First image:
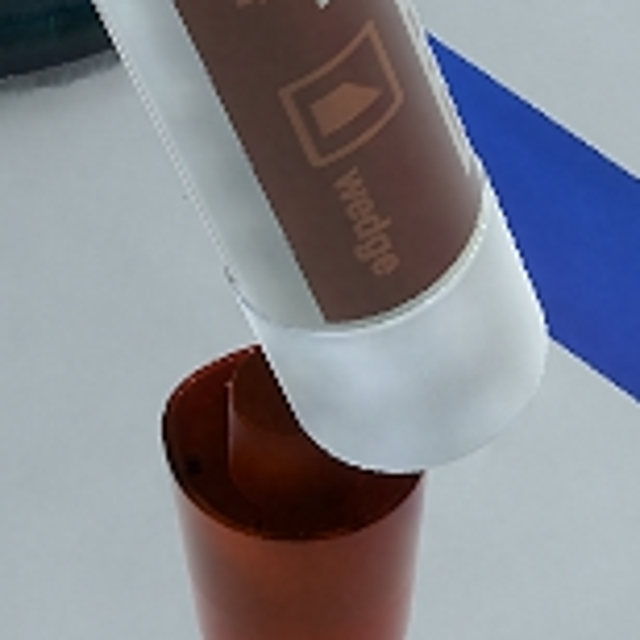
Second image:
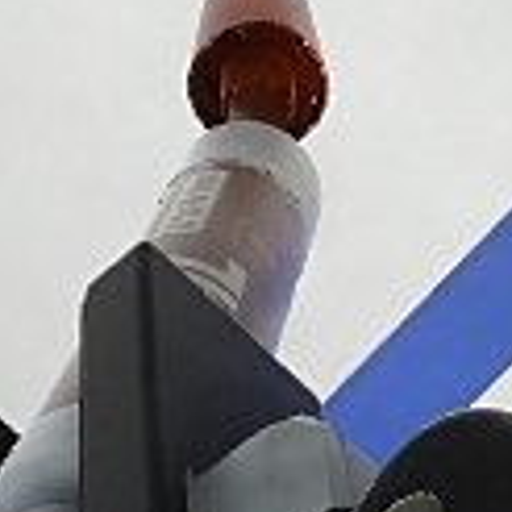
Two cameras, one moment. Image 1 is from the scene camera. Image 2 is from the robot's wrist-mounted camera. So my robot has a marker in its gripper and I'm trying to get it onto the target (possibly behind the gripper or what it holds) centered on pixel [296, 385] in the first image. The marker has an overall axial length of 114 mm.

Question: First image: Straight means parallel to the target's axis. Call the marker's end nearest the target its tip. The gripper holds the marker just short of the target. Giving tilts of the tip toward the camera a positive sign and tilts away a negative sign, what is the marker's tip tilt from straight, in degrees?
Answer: -6°
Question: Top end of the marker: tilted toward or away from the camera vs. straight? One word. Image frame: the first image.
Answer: toward
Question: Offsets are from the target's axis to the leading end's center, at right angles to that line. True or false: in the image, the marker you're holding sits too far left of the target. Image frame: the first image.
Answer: False
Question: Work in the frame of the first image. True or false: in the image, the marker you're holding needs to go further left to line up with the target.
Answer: True
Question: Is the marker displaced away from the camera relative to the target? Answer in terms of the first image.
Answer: No
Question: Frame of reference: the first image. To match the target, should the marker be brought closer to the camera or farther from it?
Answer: Farther
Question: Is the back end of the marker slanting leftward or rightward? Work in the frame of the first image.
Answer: It slants leftward.
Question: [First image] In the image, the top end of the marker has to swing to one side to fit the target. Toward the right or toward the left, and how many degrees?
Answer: Toward the right, 14°
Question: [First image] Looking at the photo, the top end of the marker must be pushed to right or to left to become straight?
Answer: right
